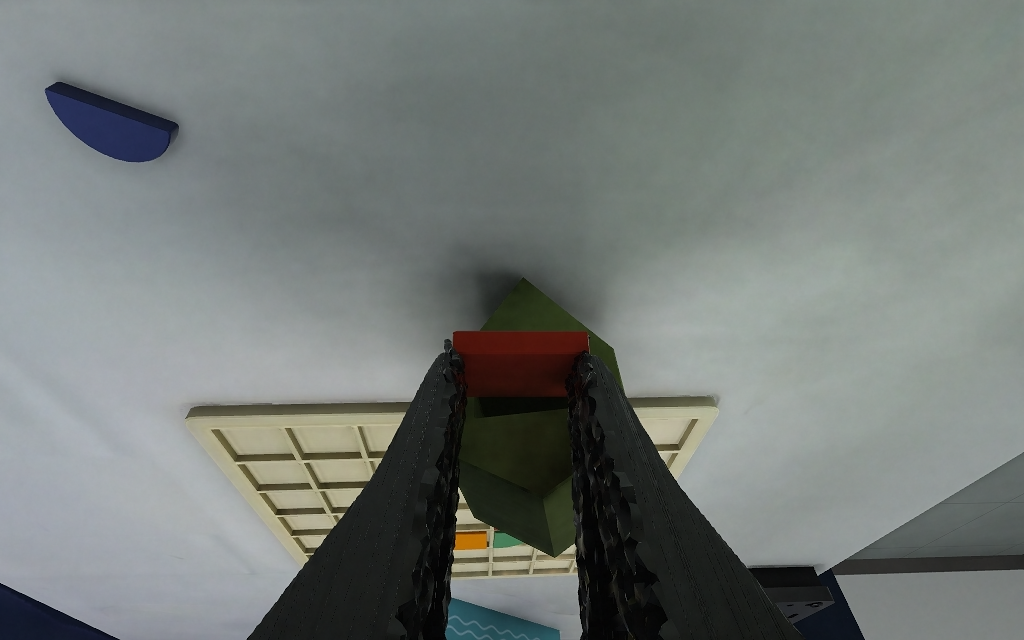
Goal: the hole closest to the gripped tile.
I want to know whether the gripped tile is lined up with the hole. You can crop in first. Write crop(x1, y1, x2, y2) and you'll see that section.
crop(390, 210, 650, 470)
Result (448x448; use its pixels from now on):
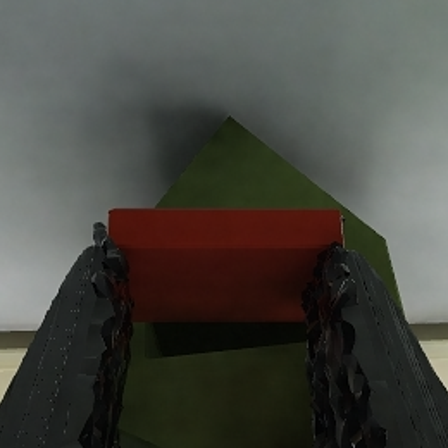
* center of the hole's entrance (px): [247, 322]
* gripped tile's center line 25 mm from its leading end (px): [225, 230]
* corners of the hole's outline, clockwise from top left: [145, 308], [346, 285], [356, 336], [144, 359]
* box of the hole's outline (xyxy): [144, 285, 356, 359]
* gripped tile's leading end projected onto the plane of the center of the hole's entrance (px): [221, 332]
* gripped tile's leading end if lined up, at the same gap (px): [242, 294]
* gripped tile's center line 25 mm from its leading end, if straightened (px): [187, 178]

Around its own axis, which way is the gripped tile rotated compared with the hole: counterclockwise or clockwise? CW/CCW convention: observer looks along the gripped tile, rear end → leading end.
clockwise

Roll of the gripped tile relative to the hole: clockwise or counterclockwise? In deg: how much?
clockwise, 2 deg

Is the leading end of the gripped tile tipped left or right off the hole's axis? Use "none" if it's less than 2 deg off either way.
left

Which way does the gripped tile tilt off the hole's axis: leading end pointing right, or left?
left

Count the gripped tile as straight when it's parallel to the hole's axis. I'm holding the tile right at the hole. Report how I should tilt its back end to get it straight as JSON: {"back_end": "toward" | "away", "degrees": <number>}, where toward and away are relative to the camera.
{"back_end": "away", "degrees": 18}

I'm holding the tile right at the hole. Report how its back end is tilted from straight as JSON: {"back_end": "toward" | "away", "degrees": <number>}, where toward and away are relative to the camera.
{"back_end": "toward", "degrees": 18}

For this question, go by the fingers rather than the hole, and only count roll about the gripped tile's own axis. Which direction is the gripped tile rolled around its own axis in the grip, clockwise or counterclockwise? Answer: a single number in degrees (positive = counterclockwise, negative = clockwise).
2

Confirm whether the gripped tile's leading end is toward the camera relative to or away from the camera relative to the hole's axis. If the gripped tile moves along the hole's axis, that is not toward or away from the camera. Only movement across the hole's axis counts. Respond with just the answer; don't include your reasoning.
toward

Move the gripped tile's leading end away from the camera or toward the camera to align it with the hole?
away
